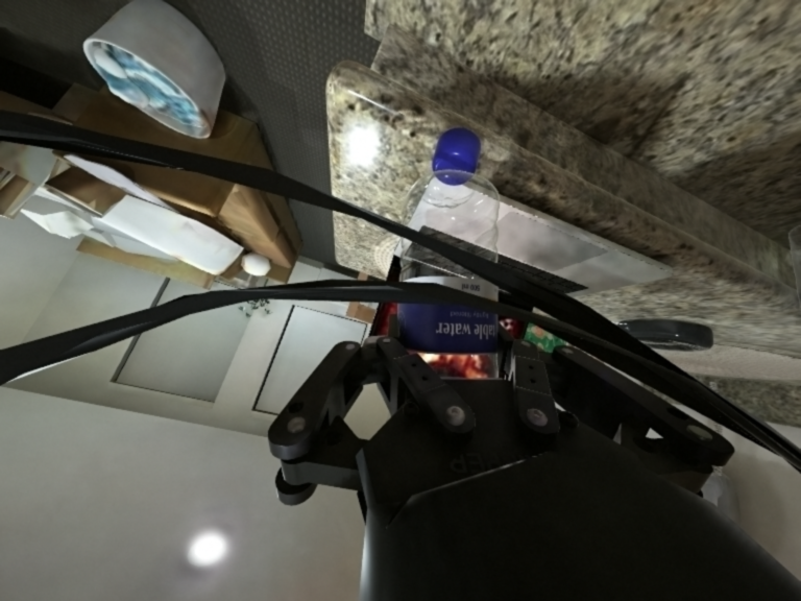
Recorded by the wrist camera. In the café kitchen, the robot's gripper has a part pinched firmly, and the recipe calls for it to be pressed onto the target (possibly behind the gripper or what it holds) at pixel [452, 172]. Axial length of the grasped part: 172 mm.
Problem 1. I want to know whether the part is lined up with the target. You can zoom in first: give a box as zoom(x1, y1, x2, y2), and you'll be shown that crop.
zoom(350, 140, 540, 330)
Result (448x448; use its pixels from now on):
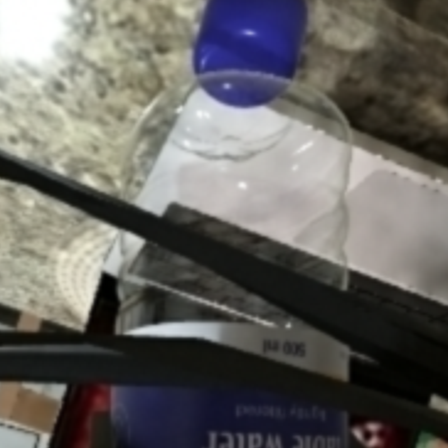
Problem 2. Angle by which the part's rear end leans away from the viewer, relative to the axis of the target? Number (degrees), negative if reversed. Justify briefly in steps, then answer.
If it were straight, the part would be seen about 50° from end-on
It's seen about 60° from end-on
Its rear end leans 60 - 50 = 10° away from the viewer, so its leading end points toward the viewer
=> 10
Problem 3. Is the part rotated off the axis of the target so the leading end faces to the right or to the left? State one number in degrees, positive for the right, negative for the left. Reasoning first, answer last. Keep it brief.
Leading end at (230, 123)
50 mm back along its center line: (225, 288)
If it were straight, that would be at (190, 273)
The difference has a component of 38.3 px to the right
At about 3.55 px/mm, that's 38.3 / 3.55 = 10.8 mm
Its rear end leans asin(10.8 / 50) = 12° that way, so its leading end points to the left
=> -12
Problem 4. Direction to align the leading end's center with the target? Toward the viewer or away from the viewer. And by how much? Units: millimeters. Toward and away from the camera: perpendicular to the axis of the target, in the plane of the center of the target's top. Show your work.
Leading end at (230, 123), target at (240, 76)
Gap along the axis ≈ 11.8 mm
Pushed straight on, it lands at (238, 90)
Its miss has a component of 14.4 px away from the viewer
Scale that way ≈ 2.66 px/mm
Offset = 14.4 / 2.66 = 5.4 mm
=> toward, 5.4 mm
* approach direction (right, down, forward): [0.26, -0.94, 0.23]
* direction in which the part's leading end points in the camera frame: [0.04, -1.00, 0.08]
